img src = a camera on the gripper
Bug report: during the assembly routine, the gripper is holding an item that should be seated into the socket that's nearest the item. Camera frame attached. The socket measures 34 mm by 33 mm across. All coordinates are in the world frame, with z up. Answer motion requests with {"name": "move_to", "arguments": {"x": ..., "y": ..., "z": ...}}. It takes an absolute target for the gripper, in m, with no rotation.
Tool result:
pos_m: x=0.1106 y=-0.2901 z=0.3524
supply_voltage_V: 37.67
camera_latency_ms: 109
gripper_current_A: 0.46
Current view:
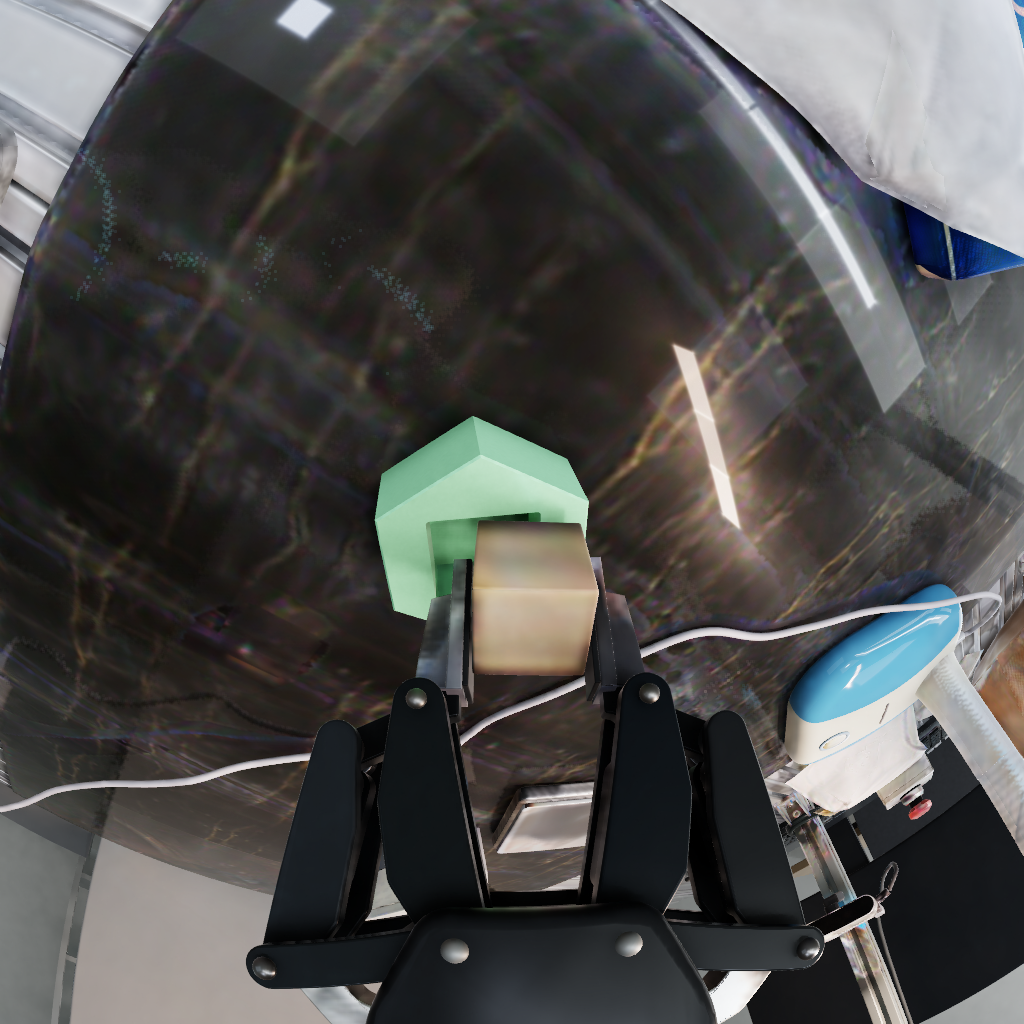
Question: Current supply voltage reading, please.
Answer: 37.67 V
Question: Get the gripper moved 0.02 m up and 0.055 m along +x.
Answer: {"name": "move_to", "arguments": {"x": 0.1656, "y": -0.2901, "z": 0.3724}}
